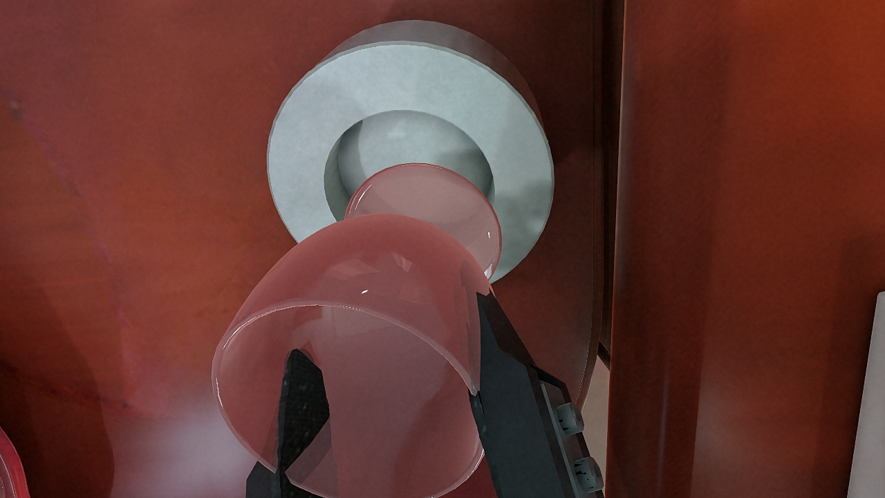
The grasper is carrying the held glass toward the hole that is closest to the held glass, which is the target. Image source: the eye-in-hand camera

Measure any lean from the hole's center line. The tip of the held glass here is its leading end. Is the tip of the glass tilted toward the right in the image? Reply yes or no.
yes
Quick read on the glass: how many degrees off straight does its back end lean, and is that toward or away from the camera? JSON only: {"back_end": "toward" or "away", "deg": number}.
{"back_end": "toward", "deg": 6}
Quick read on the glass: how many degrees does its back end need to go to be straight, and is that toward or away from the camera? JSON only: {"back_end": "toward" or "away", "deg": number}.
{"back_end": "away", "deg": 6}
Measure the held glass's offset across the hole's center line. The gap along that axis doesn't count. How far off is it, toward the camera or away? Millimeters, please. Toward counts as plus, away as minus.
-13.7 mm
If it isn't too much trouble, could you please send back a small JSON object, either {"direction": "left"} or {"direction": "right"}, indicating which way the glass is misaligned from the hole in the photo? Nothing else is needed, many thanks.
{"direction": "right"}
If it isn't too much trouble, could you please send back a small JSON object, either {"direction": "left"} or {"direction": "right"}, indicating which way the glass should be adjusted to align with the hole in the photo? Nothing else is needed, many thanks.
{"direction": "left"}
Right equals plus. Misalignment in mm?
8.6 mm
